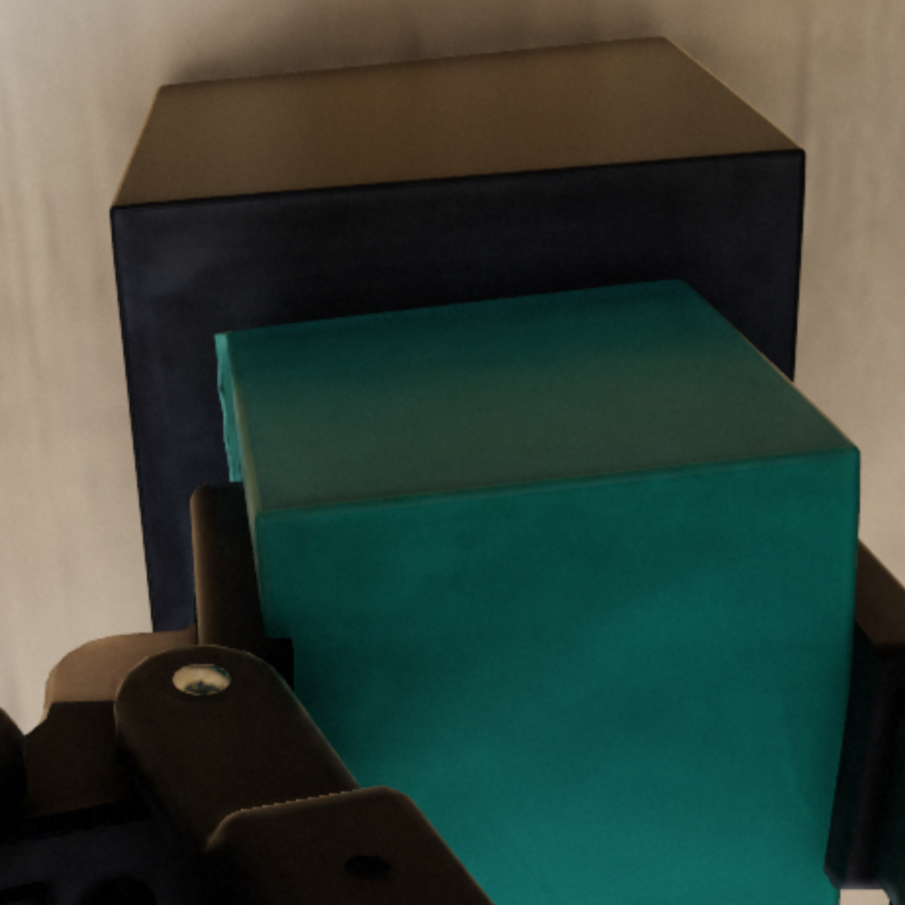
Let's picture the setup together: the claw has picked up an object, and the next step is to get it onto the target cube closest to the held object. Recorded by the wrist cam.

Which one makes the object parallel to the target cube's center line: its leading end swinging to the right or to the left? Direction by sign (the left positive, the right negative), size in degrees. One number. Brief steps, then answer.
Leading end at (454, 514)
30 mm back along its center line: (513, 654)
If it were straight, that would be at (484, 658)
The difference has a component of 29.2 px to the right
At about 11.94 px/mm, that's 29.2 / 11.94 = 2.4 mm
Its tail end leans asin(2.4 / 30) = 5° that way, so its leading end points to the left
So: -5
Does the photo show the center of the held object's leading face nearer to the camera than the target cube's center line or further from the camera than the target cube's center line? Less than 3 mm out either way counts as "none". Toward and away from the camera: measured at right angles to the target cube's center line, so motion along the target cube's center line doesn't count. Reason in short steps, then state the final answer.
Leading end at (454, 514), target cube at (456, 495)
Gap along the axis ≈ 3.5 mm
Pushed straight on, it lands at (452, 500)
Its miss has a component of 4.4 px further from the camera
Scale that way ≈ 8.84 px/mm
Offset = 4.4 / 8.84 = 0.5 mm
So: none
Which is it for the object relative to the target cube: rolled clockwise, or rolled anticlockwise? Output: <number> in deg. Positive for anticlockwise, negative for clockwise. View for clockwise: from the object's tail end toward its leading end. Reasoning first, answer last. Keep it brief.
Across its leading end, its midline runs from (231, 539) to (682, 489)
Matched to the target cube, that would run from (230, 534) to (682, 494)
So it's rolled about 1° anticlockwise
So: 1
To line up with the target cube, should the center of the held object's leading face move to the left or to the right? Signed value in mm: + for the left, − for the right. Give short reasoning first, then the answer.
Leading end at (454, 514), target cube at (456, 495)
Gap along the axis ≈ 3.5 mm
Pushed straight on, it lands at (452, 500)
Its miss has a component of 5.6 px to the left
Scale that way ≈ 9.9 px/mm
Offset = 5.6 / 9.9 = 0.6 mm
So: -0.6
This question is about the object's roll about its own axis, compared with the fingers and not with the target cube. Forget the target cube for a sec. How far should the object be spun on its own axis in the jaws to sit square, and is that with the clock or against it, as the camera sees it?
5 degrees with the clock
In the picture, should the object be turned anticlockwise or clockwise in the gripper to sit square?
clockwise
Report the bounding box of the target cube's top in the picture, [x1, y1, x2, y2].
[104, 146, 813, 779]
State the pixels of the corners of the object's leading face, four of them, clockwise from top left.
(208, 330), (683, 273), (682, 683), (252, 728)
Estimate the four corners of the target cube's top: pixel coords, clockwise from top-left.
(104, 204), (813, 146), (774, 758), (166, 779)
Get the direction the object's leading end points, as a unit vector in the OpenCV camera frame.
[0.02, -0.41, 0.91]
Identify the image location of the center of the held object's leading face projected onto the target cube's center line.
(459, 509)
